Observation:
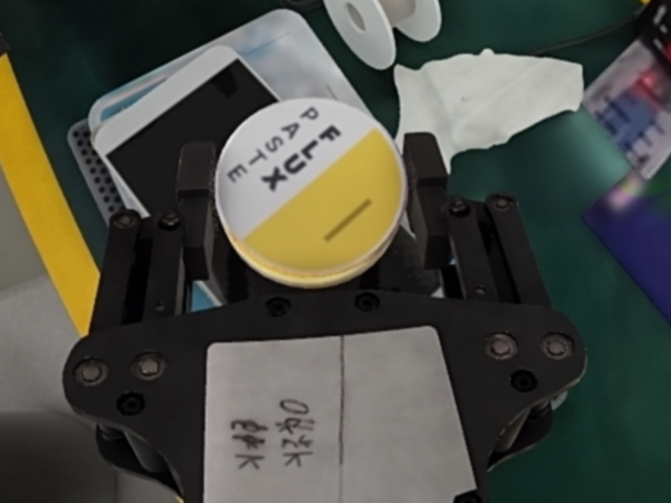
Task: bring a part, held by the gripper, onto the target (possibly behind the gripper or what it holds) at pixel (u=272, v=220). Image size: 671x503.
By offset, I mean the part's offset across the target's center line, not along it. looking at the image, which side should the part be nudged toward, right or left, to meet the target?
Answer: left
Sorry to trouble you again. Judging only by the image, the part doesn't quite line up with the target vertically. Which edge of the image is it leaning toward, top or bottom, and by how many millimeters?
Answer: Bottom, 6 mm
